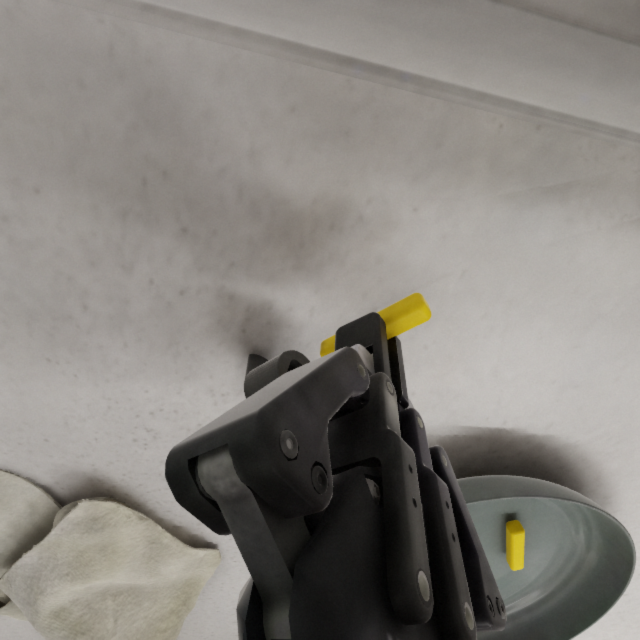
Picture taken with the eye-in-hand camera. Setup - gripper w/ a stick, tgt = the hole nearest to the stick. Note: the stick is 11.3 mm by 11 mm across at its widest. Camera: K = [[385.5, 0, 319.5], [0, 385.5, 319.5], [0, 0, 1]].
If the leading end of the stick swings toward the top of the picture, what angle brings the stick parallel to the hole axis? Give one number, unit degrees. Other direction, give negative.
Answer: 0
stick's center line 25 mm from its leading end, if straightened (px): [365, 334]
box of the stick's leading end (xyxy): [317, 341, 330, 369]

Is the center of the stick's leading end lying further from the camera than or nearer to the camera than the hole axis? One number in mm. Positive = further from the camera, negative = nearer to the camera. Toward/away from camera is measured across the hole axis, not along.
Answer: 2.5

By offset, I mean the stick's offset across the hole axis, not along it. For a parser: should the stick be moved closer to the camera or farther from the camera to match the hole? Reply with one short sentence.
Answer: It should be moved closer to the camera.
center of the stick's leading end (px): [324, 355]
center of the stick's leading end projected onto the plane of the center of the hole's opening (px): [299, 368]
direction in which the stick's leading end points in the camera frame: [-0.82, 0.45, 0.36]

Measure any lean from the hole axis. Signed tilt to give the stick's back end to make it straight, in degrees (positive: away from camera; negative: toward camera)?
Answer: -14°

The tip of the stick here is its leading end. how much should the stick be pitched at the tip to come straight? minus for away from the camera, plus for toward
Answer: -14°

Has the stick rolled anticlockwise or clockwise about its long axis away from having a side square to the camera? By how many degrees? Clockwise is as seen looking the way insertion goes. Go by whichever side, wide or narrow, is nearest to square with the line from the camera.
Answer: 35° anticlockwise
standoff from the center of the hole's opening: 17.6 mm
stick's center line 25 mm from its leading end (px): [370, 332]
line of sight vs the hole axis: 48°
